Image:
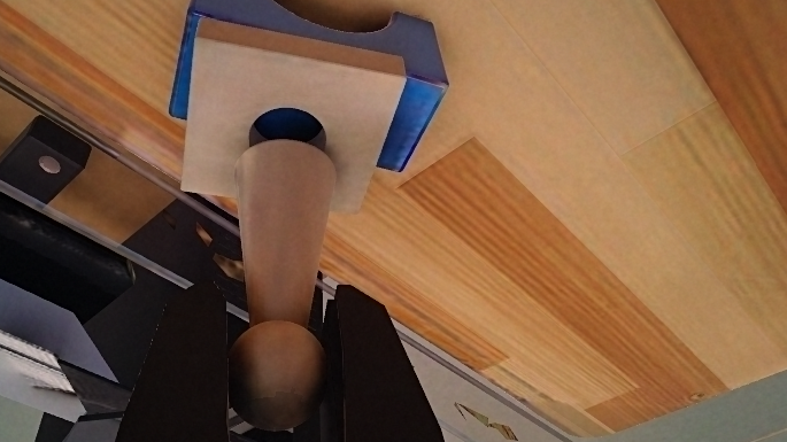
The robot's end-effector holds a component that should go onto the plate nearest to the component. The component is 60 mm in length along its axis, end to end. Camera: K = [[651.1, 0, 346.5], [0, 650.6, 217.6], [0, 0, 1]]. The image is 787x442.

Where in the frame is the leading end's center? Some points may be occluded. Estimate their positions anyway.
(285, 172)
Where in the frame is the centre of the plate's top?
(286, 139)
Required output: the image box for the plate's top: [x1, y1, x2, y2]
[179, 36, 409, 217]
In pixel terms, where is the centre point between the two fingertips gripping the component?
(274, 320)
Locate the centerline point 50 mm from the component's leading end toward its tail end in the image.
(276, 373)
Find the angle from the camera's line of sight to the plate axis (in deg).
39 deg
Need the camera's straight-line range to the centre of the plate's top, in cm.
15.1 cm
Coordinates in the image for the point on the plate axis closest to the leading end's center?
(286, 146)
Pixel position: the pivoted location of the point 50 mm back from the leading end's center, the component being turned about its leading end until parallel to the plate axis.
(277, 356)
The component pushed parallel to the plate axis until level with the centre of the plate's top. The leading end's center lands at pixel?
(285, 165)
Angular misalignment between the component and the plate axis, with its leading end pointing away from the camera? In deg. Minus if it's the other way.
-8
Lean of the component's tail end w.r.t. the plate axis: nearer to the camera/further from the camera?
Further
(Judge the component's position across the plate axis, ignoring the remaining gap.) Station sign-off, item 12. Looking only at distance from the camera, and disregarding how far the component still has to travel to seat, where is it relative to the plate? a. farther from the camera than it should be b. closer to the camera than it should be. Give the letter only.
a
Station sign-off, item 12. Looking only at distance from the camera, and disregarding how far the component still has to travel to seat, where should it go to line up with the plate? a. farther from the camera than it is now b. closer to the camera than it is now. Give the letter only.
b
